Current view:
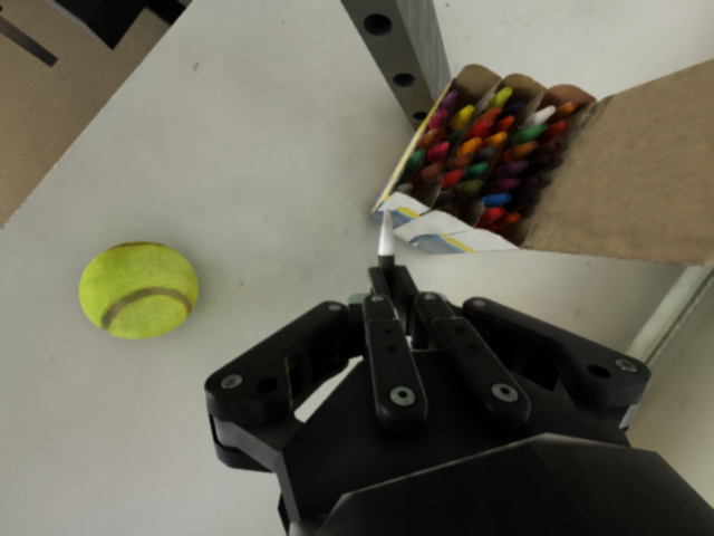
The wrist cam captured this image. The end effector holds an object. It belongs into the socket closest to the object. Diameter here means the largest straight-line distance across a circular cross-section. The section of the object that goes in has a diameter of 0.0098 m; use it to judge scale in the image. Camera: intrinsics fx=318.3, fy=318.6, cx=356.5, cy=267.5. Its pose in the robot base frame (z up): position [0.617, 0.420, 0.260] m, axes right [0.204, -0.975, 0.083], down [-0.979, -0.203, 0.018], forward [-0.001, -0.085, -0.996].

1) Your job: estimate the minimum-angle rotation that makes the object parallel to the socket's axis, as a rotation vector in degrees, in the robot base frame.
[-1, 7, -8]

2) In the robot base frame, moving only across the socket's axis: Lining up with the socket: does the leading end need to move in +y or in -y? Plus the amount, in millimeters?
-y, 0.9 mm

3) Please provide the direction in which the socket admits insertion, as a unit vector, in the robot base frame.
[1.00, 0.08, 0.00]

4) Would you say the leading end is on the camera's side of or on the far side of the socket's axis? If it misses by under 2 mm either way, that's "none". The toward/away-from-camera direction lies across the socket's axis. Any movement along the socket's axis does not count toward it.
Camera's side

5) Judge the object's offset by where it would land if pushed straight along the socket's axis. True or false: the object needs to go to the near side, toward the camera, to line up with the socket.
False

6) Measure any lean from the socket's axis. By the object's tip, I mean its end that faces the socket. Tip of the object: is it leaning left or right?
Left.

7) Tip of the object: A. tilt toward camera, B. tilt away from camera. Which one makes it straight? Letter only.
B

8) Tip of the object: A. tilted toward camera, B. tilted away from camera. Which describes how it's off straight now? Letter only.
A

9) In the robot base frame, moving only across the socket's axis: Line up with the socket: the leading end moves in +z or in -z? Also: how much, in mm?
-z, 5.0 mm

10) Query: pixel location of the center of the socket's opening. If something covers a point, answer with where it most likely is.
[404, 80]

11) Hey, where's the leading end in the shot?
[387, 208]

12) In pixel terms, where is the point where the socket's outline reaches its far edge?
[403, 86]

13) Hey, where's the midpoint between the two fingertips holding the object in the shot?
[385, 282]

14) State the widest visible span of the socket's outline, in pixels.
23 px

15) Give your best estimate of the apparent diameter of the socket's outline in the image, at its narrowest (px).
13 px

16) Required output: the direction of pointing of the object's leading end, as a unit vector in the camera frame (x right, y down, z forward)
[0.00, -0.99, -0.14]

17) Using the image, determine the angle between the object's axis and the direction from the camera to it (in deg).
88°

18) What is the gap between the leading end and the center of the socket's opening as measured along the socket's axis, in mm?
72.5 mm

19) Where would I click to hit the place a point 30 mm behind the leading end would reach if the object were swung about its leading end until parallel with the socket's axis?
[380, 264]

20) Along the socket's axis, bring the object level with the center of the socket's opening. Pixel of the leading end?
[404, 74]
